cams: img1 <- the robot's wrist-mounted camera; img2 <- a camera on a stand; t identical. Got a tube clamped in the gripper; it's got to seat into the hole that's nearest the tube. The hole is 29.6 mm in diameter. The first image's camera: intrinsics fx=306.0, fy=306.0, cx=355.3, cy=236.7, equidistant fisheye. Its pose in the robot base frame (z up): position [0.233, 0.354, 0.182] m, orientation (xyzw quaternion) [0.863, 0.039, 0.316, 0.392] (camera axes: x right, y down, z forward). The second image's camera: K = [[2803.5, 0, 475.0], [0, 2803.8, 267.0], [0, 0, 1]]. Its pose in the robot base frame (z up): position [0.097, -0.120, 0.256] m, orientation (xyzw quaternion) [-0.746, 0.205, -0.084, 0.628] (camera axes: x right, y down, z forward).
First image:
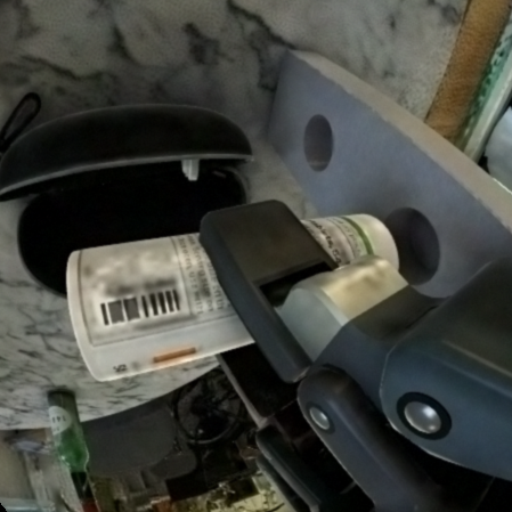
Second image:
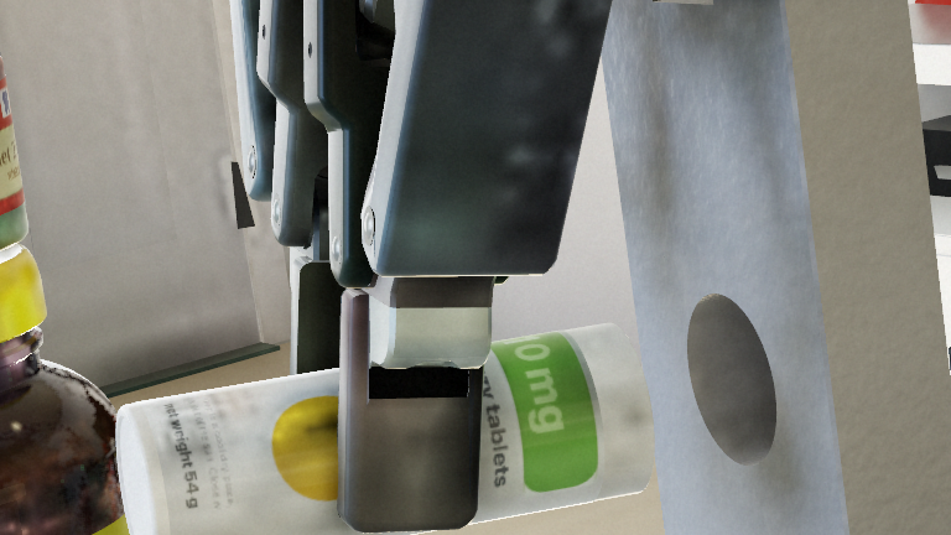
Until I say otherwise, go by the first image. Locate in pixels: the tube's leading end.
(365, 257)

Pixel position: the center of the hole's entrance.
(408, 247)

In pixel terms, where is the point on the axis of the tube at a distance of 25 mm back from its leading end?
(300, 272)

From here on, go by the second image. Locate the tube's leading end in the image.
(623, 407)

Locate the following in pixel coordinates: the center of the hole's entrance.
(730, 379)

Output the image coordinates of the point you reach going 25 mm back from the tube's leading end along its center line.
(479, 433)

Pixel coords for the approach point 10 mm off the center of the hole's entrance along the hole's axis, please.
(678, 392)

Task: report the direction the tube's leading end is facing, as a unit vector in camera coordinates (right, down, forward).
[0.95, -0.15, 0.28]

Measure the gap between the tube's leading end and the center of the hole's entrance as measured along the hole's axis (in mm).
20.3

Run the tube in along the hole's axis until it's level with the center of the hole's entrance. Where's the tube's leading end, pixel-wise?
(729, 381)

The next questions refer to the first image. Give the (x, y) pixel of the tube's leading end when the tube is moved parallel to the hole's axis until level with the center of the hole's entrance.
(408, 245)

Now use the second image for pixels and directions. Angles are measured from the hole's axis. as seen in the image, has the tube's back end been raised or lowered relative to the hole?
it's been raised.

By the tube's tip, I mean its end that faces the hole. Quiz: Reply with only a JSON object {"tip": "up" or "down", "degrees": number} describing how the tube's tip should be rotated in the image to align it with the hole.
{"tip": "up", "degrees": 4}

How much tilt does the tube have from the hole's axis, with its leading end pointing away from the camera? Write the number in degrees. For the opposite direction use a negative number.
-6

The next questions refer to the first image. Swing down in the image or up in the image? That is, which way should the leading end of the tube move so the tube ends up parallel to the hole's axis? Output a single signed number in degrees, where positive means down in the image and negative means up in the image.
-2

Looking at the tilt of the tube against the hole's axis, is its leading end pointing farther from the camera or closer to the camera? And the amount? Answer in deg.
7° farther

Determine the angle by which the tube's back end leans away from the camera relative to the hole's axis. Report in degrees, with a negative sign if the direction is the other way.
-7
